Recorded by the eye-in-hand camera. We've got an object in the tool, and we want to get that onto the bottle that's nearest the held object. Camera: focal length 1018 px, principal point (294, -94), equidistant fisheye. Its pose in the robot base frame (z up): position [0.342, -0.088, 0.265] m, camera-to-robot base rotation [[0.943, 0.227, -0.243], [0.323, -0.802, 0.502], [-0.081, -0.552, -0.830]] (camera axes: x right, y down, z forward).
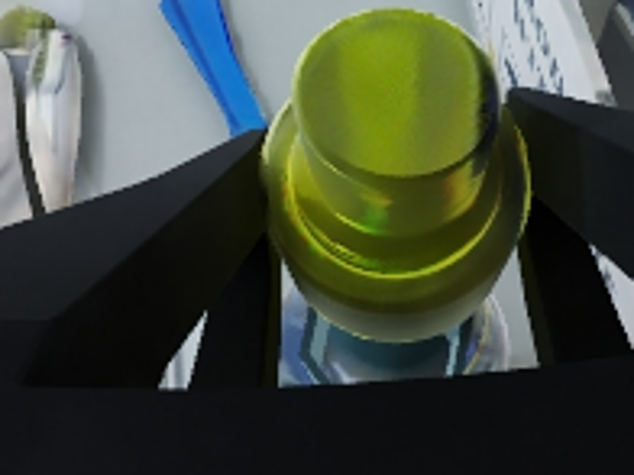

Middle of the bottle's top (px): (386, 337)
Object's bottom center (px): (393, 230)
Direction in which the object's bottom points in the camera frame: [0.08, 0.52, 0.85]
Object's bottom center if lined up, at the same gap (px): (387, 318)
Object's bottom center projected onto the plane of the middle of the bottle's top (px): (392, 257)
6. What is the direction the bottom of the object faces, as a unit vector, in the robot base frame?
[-0.01, 0.04, -1.00]
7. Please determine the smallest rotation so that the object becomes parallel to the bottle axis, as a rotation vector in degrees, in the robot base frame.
[-2, -1, 0]
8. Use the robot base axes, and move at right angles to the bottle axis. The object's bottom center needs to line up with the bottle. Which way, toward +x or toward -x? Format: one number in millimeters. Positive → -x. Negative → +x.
-2.6
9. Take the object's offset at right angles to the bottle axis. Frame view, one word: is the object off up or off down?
up
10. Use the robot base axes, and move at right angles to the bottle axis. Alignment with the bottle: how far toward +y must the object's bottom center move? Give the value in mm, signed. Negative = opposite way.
-11.0
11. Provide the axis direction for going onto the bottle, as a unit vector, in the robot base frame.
[0.00, 0.00, -1.00]
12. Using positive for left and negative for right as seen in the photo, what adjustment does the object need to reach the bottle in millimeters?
+1.1 mm
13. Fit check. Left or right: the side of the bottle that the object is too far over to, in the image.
Right
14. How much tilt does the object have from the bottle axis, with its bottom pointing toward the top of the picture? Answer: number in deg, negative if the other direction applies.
2
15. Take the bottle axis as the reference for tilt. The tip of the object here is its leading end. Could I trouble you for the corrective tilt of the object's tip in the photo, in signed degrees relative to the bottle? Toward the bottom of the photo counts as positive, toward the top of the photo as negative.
+2°
